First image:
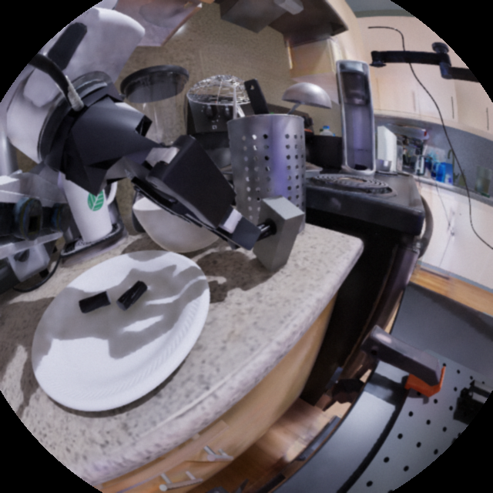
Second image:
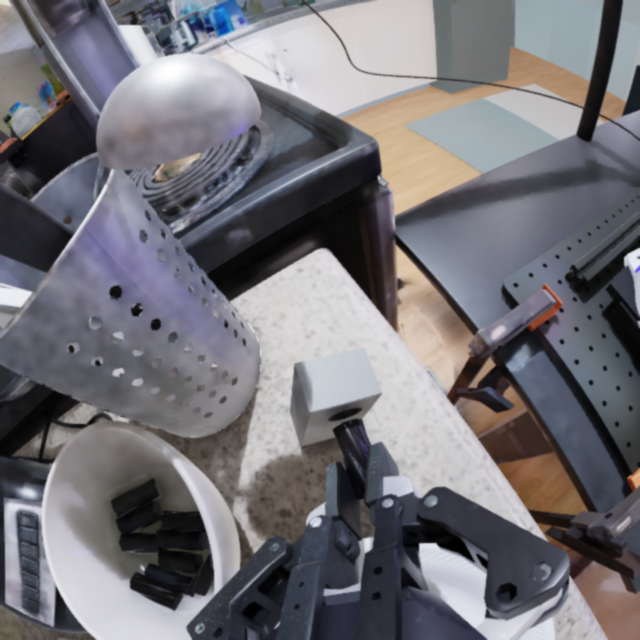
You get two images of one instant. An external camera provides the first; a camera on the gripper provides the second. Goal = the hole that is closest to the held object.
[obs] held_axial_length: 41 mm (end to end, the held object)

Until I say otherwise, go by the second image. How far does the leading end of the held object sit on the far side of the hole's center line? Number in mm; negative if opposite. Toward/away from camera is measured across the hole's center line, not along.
2
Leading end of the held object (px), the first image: (266, 229)
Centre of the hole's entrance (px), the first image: (270, 226)
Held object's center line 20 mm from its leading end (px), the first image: (250, 235)
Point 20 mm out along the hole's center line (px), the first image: (254, 232)
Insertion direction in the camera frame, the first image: [0.84, -0.32, 0.44]
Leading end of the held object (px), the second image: (347, 423)
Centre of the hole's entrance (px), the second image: (345, 414)
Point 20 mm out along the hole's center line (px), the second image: (357, 450)
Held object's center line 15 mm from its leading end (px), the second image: (356, 450)
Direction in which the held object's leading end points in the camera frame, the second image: [-0.29, -0.81, 0.51]
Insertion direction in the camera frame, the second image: [-0.29, -0.81, 0.51]
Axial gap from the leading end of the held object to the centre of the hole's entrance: 4 mm
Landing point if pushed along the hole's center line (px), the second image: (344, 415)
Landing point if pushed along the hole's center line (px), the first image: (270, 228)
